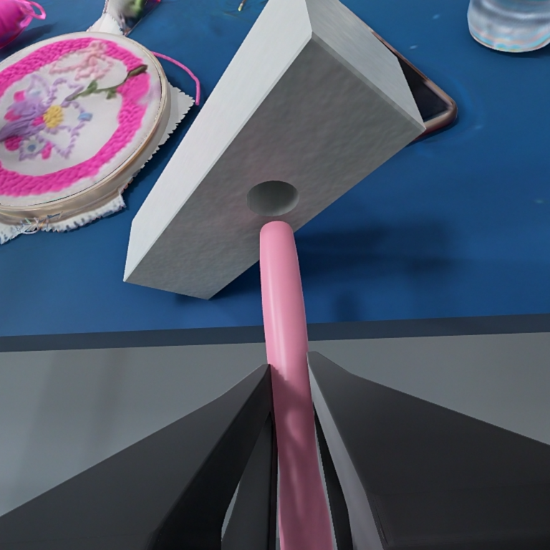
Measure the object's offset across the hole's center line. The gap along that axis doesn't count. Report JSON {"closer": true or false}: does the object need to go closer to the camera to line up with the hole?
{"closer": true}
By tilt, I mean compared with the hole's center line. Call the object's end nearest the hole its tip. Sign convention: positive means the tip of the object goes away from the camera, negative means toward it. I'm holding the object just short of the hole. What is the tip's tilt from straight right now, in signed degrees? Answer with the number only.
-4
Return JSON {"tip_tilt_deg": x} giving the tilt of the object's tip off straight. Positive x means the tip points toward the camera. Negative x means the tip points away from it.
{"tip_tilt_deg": 4}
